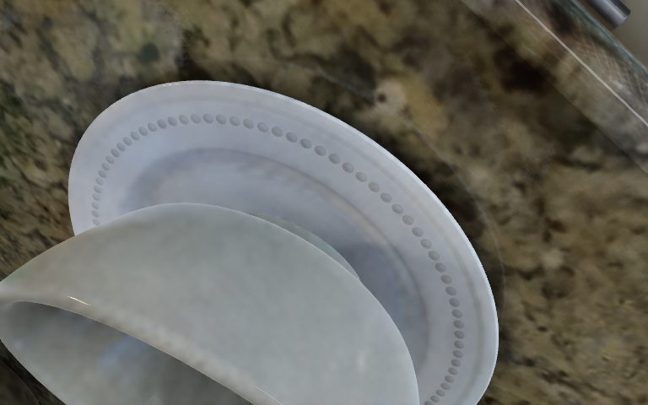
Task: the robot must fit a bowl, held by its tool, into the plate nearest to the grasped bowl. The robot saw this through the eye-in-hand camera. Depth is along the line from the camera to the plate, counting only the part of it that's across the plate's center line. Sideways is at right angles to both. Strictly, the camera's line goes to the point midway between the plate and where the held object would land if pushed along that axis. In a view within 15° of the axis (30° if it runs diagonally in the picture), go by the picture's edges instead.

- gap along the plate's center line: 11.0 mm
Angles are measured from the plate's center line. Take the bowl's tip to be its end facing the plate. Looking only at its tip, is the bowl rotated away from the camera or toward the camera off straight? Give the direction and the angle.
Toward the camera, 10°
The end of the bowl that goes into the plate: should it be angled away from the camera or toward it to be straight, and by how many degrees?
Away from the camera, 10°
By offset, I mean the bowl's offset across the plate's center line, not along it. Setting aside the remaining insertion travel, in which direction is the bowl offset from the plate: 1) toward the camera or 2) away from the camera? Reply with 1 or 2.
1
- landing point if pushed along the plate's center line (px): (300, 256)
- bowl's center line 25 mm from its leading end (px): (252, 332)
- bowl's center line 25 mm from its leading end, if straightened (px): (254, 326)
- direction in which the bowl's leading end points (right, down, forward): [0.41, -0.66, 0.63]
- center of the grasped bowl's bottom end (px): (287, 275)
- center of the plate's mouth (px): (268, 300)
